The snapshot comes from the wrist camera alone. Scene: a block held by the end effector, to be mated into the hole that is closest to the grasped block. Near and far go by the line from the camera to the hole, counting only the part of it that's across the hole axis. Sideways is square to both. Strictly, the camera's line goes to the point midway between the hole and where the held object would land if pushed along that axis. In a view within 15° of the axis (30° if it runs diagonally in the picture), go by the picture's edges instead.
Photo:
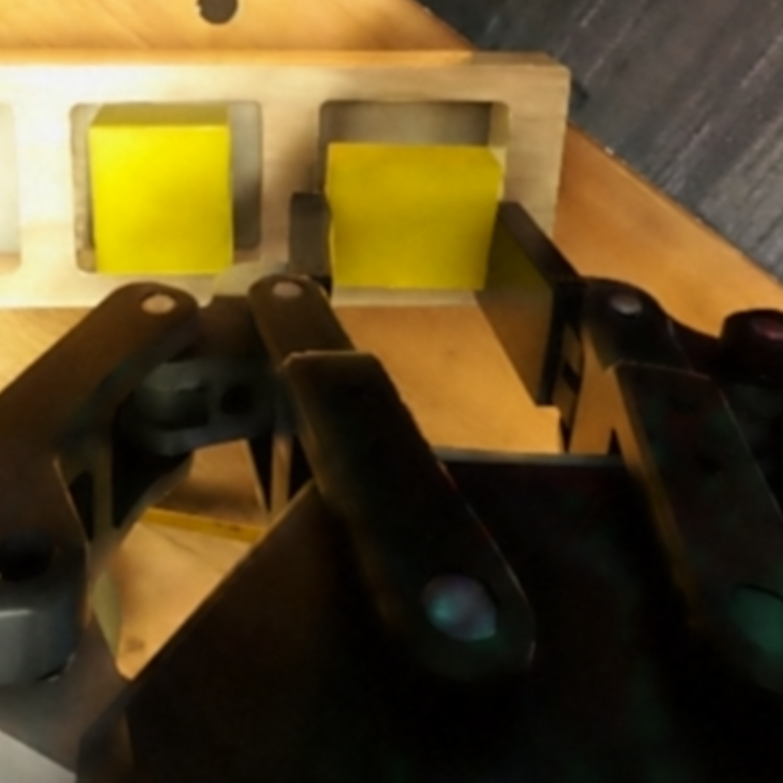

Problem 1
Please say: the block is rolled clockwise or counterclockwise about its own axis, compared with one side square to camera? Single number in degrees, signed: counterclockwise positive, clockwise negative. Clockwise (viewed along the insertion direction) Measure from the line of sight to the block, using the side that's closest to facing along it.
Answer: -22

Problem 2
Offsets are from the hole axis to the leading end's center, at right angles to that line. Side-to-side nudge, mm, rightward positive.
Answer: 2.8 mm

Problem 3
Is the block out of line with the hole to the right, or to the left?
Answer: left

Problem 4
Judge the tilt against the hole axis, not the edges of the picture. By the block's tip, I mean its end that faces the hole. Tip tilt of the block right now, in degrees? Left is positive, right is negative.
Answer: -3°

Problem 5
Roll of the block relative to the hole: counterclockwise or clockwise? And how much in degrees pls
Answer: 1° clockwise
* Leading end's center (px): (402, 204)
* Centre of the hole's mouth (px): (409, 188)
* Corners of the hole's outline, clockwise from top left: (318, 98), (511, 100), (495, 273), (312, 273)
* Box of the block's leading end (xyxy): [319, 141, 489, 263]
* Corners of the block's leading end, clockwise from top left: (326, 141), (489, 146), (475, 263), (319, 259)
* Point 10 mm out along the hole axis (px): (419, 206)
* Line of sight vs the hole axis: 23°
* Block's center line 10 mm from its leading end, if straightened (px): (412, 223)
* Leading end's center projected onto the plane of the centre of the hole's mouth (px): (397, 193)
